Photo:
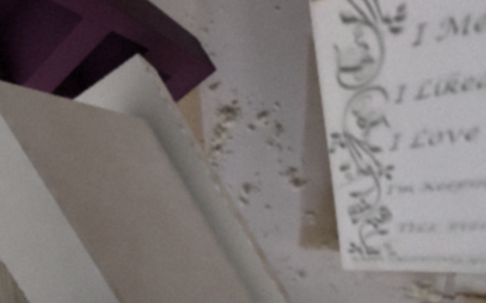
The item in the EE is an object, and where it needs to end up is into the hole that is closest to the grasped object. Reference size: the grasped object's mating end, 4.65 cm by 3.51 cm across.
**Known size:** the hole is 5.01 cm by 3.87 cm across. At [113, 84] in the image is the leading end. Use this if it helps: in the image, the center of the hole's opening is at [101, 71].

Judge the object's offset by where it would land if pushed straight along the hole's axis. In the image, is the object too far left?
No
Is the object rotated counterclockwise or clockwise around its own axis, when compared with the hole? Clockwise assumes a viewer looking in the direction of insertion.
clockwise
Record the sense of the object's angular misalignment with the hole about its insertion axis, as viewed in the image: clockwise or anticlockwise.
clockwise
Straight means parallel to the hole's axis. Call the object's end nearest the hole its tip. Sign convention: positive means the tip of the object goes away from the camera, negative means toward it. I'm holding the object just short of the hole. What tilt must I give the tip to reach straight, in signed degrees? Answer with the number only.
6
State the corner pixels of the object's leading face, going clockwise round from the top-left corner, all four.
[66, 103], [137, 52], [154, 67], [94, 109]
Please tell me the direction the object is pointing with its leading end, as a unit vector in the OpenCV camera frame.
[-0.51, -0.86, -0.06]
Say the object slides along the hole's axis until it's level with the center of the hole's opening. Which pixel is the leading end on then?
[104, 69]
